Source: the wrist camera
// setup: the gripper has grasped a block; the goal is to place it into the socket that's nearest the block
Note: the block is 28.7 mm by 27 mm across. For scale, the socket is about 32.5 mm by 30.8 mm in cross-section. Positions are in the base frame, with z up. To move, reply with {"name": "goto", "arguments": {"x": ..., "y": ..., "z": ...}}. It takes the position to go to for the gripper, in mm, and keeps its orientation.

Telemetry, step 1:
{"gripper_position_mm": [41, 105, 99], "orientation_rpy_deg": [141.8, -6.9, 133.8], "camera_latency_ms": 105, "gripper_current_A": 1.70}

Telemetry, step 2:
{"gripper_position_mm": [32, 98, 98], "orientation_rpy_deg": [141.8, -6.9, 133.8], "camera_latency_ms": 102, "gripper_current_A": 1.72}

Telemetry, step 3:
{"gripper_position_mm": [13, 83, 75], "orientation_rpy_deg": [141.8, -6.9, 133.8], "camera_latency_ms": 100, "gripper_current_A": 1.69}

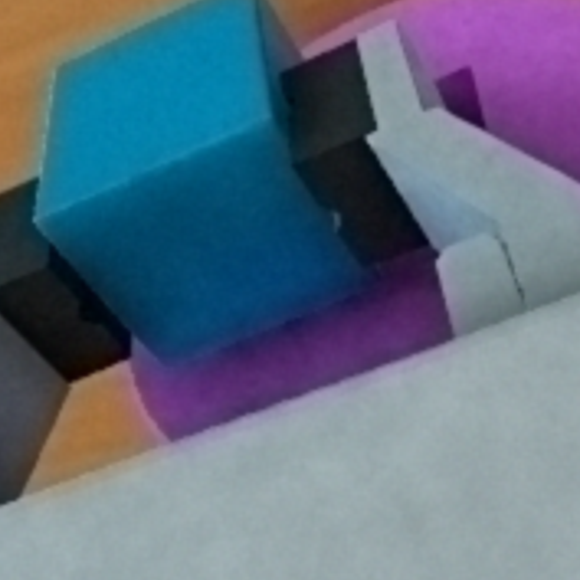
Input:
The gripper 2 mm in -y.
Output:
{"name": "goto", "arguments": {"x": 13, "y": 81, "z": 75}}
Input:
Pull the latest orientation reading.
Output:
[141.8, -6.9, 133.8]
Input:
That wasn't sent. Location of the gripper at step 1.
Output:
[41, 105, 99]
